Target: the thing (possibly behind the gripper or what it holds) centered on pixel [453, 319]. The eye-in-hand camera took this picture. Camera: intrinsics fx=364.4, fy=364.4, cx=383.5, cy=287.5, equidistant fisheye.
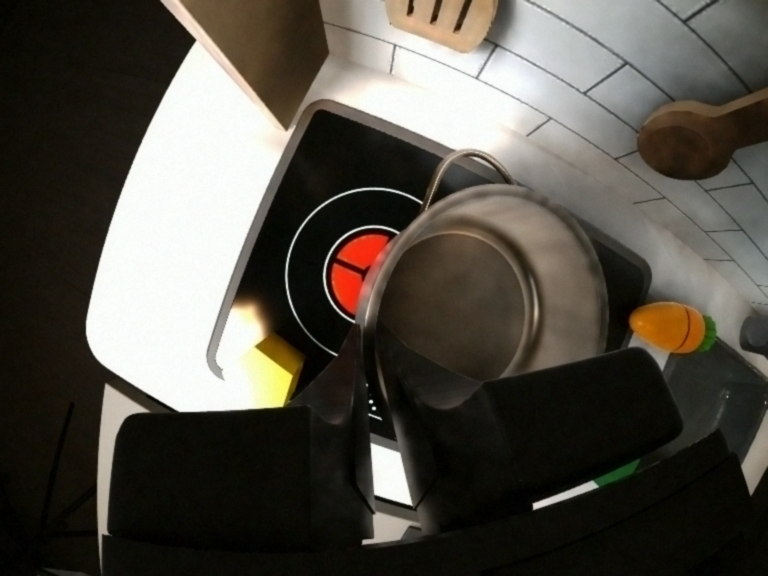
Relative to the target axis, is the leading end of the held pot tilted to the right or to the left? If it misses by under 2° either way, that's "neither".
Left

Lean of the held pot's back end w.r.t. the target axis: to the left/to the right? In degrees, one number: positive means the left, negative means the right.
-13

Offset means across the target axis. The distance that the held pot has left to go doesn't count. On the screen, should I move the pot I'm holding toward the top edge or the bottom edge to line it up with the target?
bottom

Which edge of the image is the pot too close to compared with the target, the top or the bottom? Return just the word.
top

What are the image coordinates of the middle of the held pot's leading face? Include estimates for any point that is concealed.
[455, 320]

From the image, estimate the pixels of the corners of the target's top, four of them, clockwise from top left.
[316, 106], [648, 272], [549, 485], [212, 364]

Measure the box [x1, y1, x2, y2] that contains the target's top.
[212, 106, 648, 485]

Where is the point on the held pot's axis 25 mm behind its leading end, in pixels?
[478, 326]

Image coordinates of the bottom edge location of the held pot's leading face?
[452, 410]

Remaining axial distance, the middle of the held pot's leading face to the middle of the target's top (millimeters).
31.8 mm

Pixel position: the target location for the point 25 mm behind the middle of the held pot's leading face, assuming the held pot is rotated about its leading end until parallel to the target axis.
[467, 328]

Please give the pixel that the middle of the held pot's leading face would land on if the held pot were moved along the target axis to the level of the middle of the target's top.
[444, 311]
